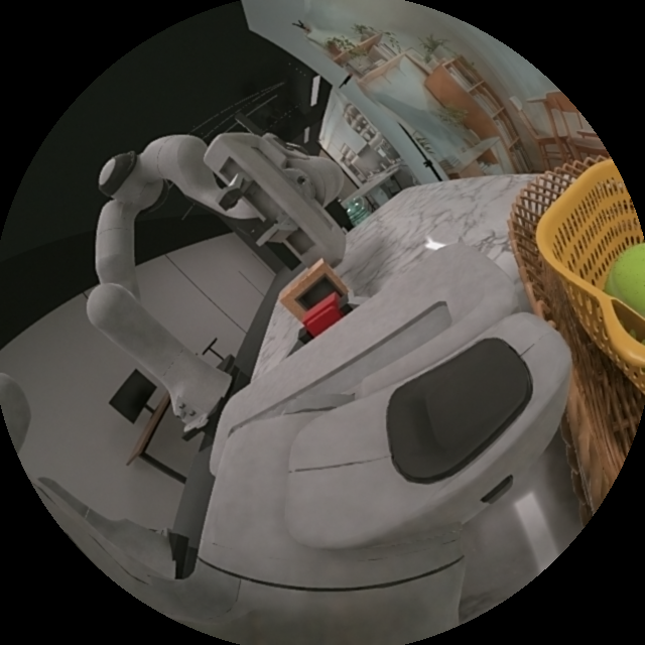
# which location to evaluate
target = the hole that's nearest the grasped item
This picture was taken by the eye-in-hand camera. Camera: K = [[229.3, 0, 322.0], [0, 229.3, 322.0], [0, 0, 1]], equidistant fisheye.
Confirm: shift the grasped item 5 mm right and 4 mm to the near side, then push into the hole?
Not yet. That move goes the wrong way. Swing the grasped item's rear end 9 deg right, pivoting on its leading end. Roll it 2 deg counterclockwise, as seen from its rear end. Shift the grasped item 5 mm left and 4 mm to the near side. Then slide it straight in.
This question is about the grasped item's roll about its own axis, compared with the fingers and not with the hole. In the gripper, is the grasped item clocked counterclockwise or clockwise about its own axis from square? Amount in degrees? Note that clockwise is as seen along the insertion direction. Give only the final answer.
Clockwise, 2 deg
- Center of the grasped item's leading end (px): (332, 316)
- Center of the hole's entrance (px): (323, 300)
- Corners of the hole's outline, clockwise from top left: (297, 299), (325, 276), (348, 301), (321, 323)
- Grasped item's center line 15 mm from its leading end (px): (330, 324)
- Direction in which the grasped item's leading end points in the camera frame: [0.10, -0.44, 0.89]
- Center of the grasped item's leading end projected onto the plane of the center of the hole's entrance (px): (329, 303)
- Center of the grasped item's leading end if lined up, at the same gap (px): (325, 313)
